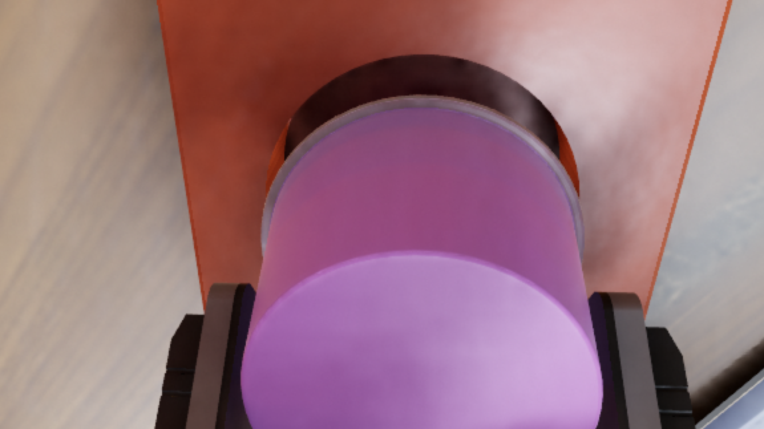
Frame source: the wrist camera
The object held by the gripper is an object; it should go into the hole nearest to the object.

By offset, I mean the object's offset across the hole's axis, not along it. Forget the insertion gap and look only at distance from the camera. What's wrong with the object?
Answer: Too far from the camera.
